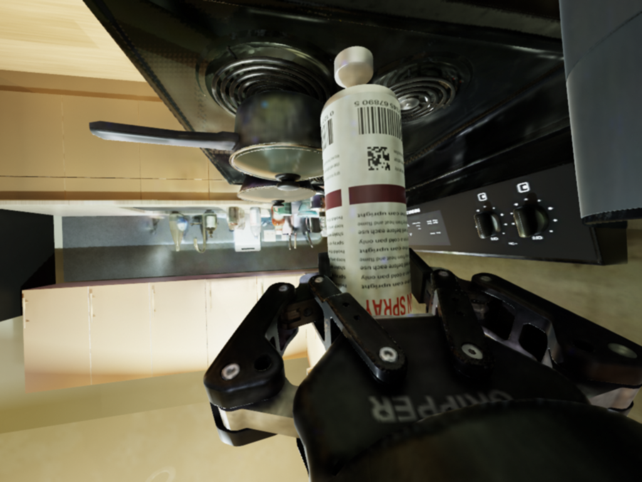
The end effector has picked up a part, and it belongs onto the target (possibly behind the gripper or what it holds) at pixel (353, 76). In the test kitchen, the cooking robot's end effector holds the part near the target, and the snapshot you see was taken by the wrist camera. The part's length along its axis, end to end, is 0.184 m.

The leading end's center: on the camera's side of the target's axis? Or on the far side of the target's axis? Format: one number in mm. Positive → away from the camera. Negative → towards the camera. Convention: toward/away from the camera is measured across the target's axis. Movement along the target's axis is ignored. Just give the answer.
1.8
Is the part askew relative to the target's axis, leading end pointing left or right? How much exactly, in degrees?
1° left
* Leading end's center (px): [358, 108]
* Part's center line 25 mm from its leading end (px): [360, 145]
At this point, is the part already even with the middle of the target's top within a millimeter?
No
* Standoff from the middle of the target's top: 20.9 mm
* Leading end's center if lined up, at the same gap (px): [354, 107]
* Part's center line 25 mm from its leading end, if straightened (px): [360, 145]
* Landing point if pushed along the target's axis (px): [357, 77]
